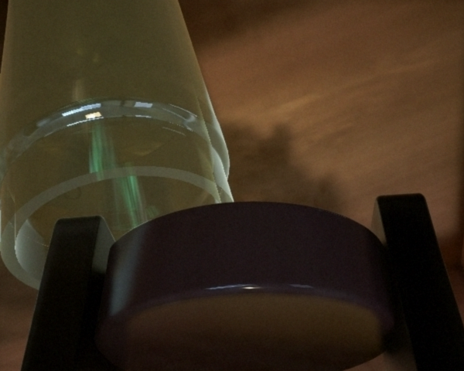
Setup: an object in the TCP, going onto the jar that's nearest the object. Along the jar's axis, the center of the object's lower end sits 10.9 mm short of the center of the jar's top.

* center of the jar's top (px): (126, 243)
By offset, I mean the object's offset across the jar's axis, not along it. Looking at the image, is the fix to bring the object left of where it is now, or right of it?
The fix is to bring it left.
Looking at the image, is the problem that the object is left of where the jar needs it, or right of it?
It's right of it.
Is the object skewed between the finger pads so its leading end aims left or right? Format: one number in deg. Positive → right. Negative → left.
-1
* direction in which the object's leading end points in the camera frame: [-0.04, -0.83, 0.56]
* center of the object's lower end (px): (245, 273)
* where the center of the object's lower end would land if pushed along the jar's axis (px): (229, 218)
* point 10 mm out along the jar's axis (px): (133, 296)
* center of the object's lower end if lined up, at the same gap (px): (134, 301)
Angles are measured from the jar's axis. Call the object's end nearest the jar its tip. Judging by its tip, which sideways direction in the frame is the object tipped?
Right
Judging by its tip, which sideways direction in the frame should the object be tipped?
Left
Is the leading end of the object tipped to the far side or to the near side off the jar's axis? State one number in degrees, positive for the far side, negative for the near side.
-4
